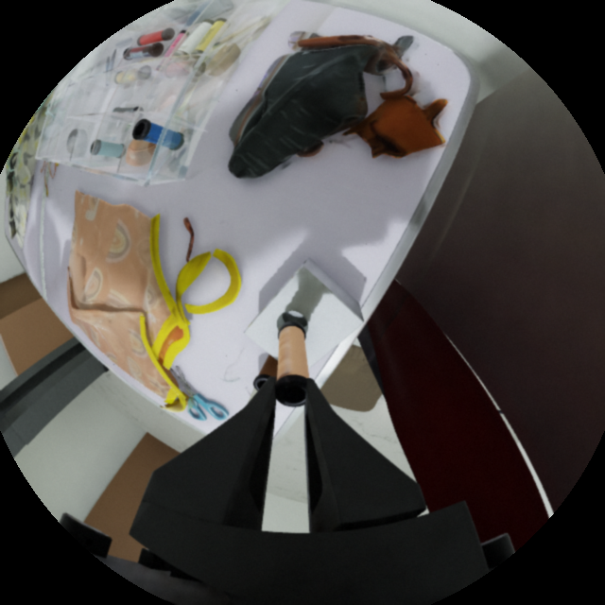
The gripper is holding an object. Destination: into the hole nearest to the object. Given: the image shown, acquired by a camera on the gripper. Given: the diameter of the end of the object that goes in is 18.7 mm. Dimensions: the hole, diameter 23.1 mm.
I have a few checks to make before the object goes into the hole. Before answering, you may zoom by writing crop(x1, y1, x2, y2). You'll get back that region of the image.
crop(220, 280, 360, 420)
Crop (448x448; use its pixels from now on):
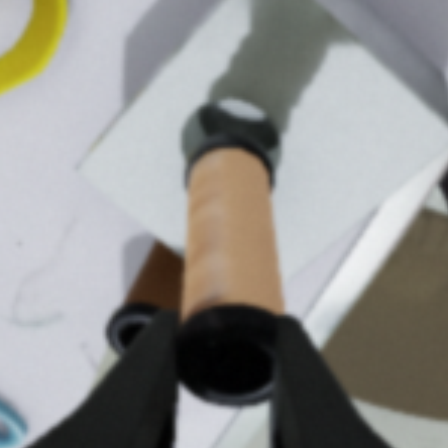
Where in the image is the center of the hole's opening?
(230, 147)
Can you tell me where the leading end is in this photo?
(229, 170)
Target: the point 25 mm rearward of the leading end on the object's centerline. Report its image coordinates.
(227, 240)
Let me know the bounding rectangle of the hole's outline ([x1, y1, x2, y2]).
[180, 99, 282, 191]
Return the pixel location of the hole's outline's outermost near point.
(247, 103)
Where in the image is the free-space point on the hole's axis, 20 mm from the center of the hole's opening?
(213, 191)
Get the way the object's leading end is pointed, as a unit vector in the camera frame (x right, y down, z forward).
[-0.03, -0.39, 0.92]
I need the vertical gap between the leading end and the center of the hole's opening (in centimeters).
1.15
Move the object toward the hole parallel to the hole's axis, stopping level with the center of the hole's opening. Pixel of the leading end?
(238, 146)
